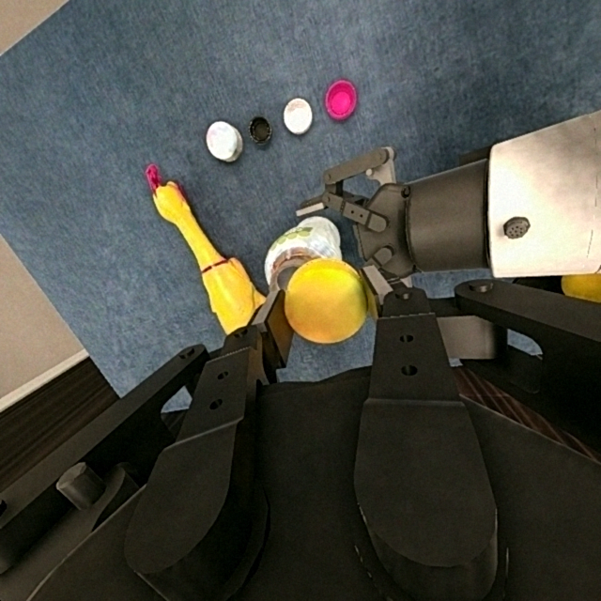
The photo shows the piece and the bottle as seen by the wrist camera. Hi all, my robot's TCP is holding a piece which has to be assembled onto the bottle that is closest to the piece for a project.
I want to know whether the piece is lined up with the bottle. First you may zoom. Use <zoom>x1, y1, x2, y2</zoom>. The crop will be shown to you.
<zoom>260, 190, 460, 390</zoom>
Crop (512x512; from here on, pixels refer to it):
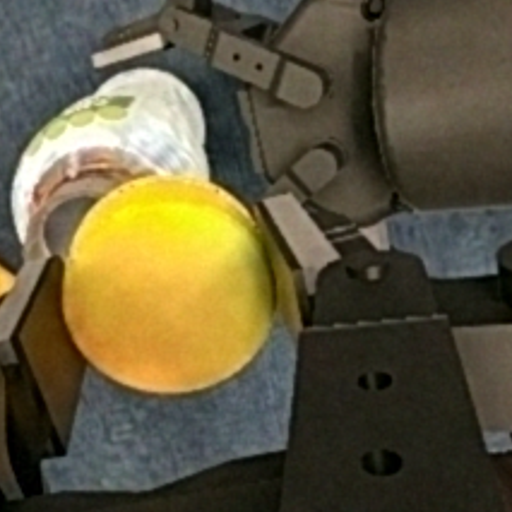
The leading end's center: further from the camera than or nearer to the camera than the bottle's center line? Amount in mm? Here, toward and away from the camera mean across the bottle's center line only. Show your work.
Leading end at (166, 269), bottle at (86, 255)
Gap along the axis ≈ 26.4 mm
Pushed straight on, it lands at (172, 229)
Its miss has a component of 52.2 px nearer to the camera
Scale that way ≈ 3.81 px/mm
Offset = 52.2 / 3.81 = 13.7 mm
Final answer: 13.7 mm nearer
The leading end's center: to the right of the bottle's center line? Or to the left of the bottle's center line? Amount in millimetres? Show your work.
Leading end at (166, 269), bottle at (86, 255)
Gap along the axis ≈ 26.4 mm
Pushed straight on, it lands at (172, 229)
Its miss has a component of 72.6 px to the right
Scale that way ≈ 4.05 px/mm
Offset = 72.6 / 4.05 = 17.9 mm
Final answer: 17.9 mm right
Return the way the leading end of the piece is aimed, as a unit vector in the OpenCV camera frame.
[0.07, -0.40, 0.91]
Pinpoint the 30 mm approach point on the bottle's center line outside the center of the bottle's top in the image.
(61, 305)
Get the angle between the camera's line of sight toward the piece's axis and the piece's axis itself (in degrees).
23
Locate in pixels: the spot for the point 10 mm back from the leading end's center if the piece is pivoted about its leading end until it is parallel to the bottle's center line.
(163, 288)
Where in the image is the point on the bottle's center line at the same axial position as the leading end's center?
(65, 298)
